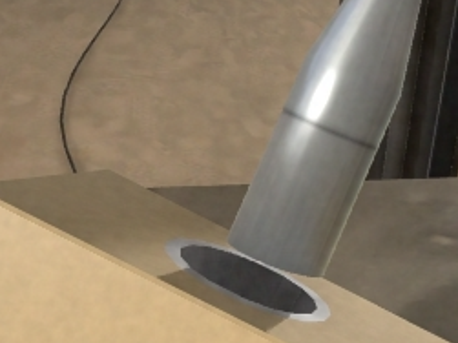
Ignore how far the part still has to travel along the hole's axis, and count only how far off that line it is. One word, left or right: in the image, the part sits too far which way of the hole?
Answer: right
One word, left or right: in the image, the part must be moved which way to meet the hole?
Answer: left
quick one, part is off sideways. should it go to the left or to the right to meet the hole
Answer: to the left
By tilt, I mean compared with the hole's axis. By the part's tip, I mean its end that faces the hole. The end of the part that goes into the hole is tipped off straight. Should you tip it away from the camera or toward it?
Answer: away
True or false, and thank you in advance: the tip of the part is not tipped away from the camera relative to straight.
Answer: True
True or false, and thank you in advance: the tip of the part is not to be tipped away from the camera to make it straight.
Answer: False
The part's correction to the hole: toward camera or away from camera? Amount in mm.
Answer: Toward camera, 3.0 mm.
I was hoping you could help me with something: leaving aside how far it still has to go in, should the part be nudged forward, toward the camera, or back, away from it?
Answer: forward
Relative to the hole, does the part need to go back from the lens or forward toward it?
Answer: Forward toward the lens, 3.0 mm.
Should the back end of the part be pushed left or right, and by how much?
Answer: Right, 6°
